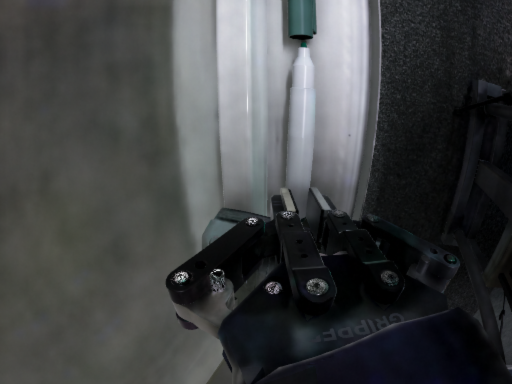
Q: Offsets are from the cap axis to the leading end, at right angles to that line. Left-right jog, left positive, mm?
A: 1.9 mm
